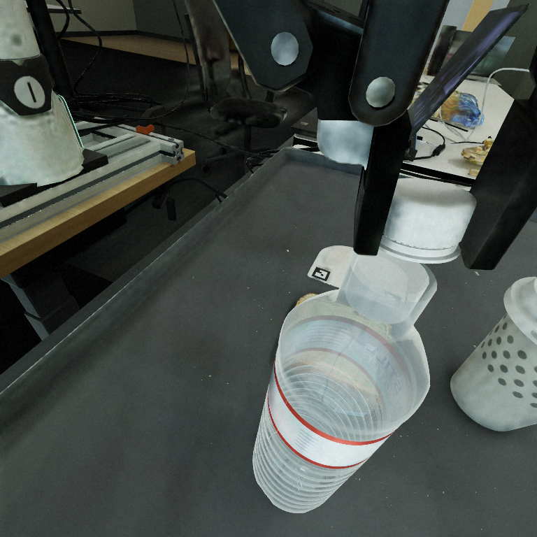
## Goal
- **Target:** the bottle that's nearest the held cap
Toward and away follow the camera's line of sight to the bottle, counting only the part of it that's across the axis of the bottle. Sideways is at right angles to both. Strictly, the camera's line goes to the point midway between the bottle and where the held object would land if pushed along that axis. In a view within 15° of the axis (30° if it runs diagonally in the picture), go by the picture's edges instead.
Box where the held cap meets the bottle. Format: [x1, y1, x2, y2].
[340, 150, 510, 320]
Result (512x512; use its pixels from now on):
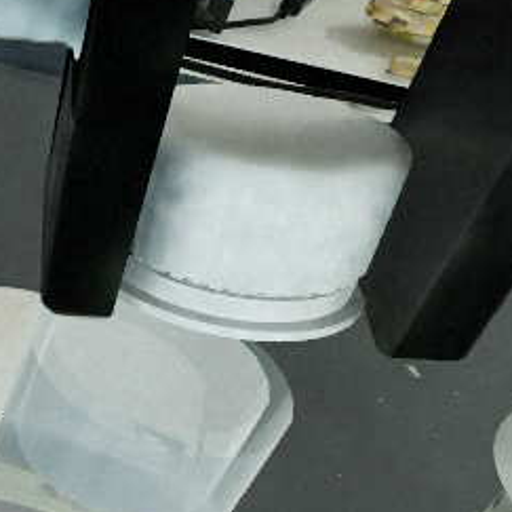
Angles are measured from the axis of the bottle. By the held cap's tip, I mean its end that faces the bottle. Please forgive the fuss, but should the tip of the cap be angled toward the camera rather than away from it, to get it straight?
No
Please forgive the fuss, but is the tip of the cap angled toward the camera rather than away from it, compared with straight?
Yes
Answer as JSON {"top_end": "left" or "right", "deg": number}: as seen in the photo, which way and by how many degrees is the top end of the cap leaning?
{"top_end": "left", "deg": 8}
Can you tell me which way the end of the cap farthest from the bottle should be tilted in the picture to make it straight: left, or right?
Right
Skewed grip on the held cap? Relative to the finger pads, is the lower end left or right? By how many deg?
Left, 1°
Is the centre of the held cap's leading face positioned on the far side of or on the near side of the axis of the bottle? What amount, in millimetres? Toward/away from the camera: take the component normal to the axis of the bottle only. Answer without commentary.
Far side, 9.5 mm
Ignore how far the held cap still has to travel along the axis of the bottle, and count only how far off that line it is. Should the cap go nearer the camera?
Yes
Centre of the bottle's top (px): (158, 355)
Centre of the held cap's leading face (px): (215, 274)
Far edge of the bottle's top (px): (184, 303)
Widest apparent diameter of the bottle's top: 231 px
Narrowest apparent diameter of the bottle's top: 124 px
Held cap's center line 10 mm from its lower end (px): (244, 185)
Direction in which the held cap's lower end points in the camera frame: [-0.01, 0.82, 0.57]
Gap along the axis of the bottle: 5.6 mm
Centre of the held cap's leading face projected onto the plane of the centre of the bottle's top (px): (194, 315)
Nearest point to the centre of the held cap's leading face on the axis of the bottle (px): (179, 312)
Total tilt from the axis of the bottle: 8°
